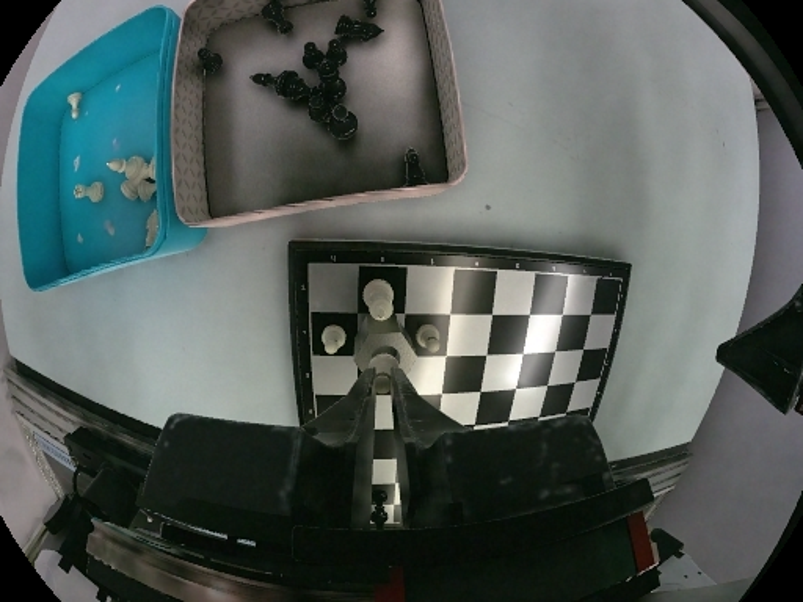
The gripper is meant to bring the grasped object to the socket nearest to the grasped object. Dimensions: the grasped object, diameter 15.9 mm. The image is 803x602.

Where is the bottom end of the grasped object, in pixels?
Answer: (384, 368)
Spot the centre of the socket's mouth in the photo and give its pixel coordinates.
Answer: (385, 359)
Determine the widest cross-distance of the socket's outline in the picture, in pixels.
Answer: 30 px
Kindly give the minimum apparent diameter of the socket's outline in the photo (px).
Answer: 27 px
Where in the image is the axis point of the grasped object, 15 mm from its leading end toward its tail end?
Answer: (382, 380)
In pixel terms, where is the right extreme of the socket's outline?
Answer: (400, 357)
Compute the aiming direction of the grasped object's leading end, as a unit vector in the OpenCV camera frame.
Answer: [0.00, -0.17, 0.98]
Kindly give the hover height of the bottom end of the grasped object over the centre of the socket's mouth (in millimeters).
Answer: 18.1 mm
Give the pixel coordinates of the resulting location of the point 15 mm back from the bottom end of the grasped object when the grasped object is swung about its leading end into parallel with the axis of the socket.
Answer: (386, 381)
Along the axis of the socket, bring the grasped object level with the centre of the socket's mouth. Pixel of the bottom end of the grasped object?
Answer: (382, 354)
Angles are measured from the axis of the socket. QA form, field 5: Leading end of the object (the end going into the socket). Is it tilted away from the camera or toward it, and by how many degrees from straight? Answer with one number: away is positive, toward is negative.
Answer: 5°
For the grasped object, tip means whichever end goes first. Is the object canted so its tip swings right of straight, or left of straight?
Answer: Right
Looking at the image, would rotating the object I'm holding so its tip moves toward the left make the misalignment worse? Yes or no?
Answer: No
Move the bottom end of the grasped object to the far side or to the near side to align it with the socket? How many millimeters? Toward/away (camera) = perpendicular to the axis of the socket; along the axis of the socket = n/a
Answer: far side, 3.6 mm
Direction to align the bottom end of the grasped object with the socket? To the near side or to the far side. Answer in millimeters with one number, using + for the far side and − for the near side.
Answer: 3.6
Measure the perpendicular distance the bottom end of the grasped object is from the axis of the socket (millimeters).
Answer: 4.0 mm
